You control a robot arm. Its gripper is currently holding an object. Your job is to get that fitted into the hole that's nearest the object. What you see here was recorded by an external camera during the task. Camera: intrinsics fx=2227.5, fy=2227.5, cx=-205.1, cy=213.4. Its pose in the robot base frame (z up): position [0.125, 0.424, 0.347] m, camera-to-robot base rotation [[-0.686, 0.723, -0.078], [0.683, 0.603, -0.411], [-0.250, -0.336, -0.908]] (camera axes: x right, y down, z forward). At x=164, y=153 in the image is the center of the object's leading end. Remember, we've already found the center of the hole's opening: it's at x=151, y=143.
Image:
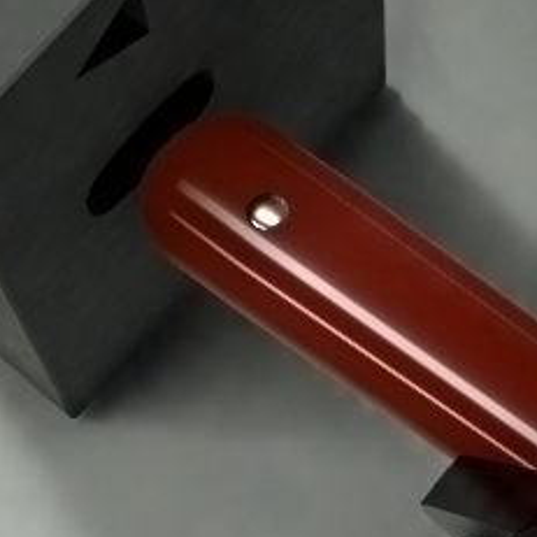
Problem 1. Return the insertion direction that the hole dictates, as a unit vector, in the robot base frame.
[0.00, -1.00, 0.00]

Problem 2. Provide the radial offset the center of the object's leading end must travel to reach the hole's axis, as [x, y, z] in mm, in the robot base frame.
[0.1, 0.0, 0.2]

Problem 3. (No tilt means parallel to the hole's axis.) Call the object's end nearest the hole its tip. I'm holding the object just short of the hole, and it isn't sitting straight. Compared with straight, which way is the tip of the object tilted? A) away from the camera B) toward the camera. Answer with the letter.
A

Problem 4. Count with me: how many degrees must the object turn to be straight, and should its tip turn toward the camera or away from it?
9 degrees, toward the camera.

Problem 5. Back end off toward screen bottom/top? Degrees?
Toward screen top, 2°

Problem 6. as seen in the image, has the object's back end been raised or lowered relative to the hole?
it's been raised.

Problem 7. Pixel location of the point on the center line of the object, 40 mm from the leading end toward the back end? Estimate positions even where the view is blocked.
x=442, y=353

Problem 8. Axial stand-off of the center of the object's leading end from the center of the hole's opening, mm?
1.9 mm

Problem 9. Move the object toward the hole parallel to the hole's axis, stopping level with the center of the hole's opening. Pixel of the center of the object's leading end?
x=151, y=143
